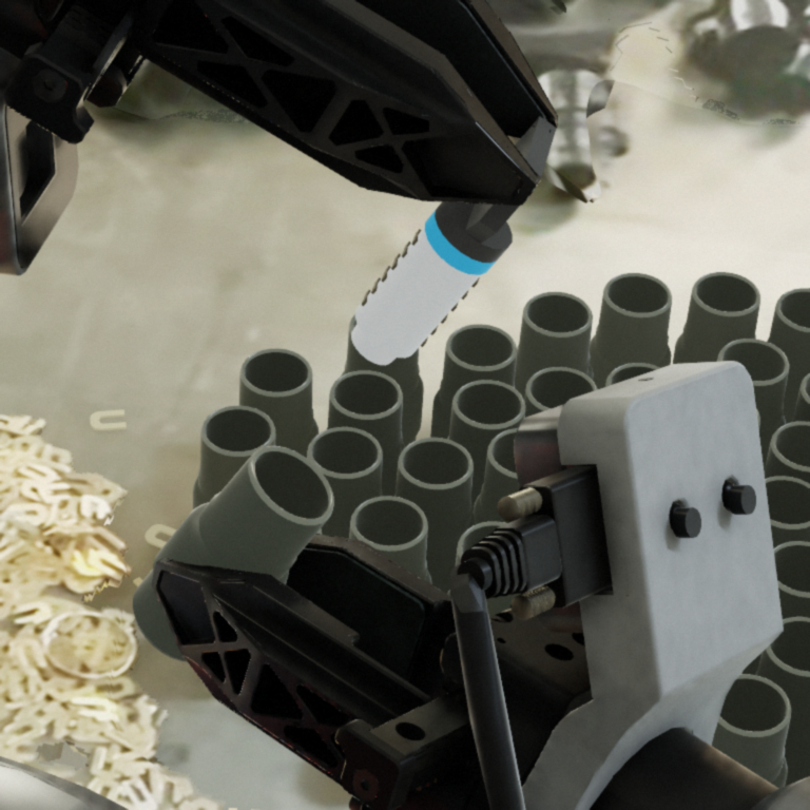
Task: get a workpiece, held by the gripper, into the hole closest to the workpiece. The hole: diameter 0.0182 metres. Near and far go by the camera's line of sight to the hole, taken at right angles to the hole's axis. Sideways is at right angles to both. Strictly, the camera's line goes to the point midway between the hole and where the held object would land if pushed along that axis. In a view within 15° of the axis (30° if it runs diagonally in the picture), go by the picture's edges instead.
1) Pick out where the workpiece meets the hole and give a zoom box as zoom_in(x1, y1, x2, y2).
zoom_in(230, 170, 660, 600)
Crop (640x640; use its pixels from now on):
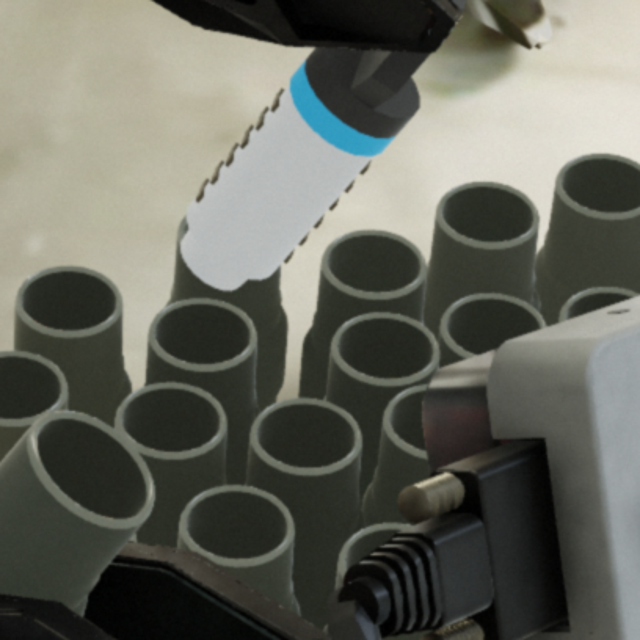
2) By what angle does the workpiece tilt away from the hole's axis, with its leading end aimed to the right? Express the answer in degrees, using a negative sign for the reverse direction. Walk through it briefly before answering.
Leading end at [211, 262]
30 mm back along its center line: [336, 114]
If it were straight, that would be at [334, 113]
The difference has a component of 2.2 px to the right
At about 7.64 px/mm, that's 2.2 / 7.64 = 0.3 mm
Its rear end leans asin(0.3 / 30) = 1° that way, so its leading end points to the left
=> -1
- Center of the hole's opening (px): [94, 465]
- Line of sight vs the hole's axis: 54°
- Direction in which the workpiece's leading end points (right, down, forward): [-0.55, 0.63, 0.54]
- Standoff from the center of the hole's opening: 39.4 mm
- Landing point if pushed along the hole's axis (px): [61, 444]
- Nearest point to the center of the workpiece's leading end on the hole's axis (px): [245, 285]
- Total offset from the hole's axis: 5.7 mm
